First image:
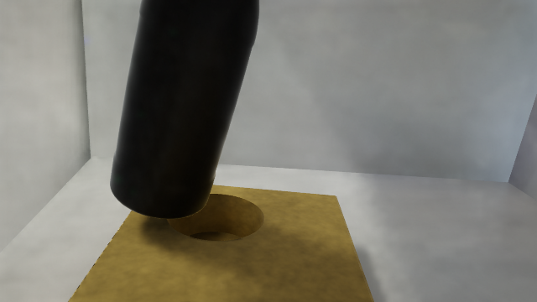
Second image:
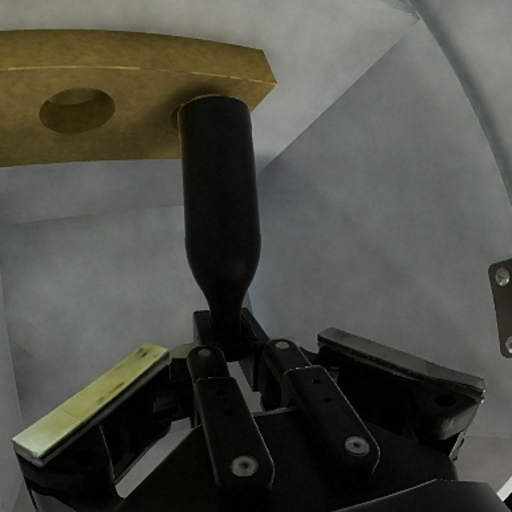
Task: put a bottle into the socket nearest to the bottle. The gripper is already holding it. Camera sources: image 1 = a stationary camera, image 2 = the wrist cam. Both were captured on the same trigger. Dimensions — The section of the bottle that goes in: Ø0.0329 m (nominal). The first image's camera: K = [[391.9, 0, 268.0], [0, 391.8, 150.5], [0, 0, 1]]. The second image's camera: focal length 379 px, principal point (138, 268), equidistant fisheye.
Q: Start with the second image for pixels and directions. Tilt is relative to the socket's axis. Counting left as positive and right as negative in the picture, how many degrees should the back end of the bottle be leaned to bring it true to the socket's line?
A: -10°
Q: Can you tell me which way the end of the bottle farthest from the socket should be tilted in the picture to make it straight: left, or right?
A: Right
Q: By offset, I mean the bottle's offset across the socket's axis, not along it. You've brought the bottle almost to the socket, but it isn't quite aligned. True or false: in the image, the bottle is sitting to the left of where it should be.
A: False
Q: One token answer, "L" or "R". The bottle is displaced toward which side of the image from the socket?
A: R
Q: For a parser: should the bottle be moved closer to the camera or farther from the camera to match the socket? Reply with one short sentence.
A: It should be moved farther from the camera.
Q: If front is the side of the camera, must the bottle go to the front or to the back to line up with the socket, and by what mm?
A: To the back, 19.3 mm.
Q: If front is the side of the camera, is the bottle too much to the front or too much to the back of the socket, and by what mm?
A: Too much to the front, 19.3 mm.
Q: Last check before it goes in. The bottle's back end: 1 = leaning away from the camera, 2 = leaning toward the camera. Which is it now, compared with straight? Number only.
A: 1
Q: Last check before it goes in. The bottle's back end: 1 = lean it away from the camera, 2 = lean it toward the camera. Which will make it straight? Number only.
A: 2
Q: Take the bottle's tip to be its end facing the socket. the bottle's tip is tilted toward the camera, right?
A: yes
